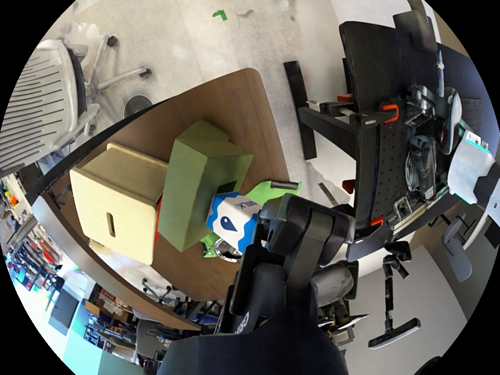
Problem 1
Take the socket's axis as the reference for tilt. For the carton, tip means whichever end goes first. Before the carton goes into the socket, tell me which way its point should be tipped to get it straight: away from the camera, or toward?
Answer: Toward
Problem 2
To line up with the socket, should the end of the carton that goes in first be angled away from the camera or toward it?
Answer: toward
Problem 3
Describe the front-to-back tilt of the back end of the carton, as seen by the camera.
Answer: Leaning toward the camera
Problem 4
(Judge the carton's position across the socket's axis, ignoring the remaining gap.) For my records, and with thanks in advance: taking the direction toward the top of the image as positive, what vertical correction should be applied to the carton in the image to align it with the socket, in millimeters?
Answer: +10.8 mm
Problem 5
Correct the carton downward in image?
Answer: No
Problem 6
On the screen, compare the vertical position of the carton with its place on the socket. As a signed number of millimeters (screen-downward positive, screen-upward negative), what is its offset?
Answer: +10.8 mm
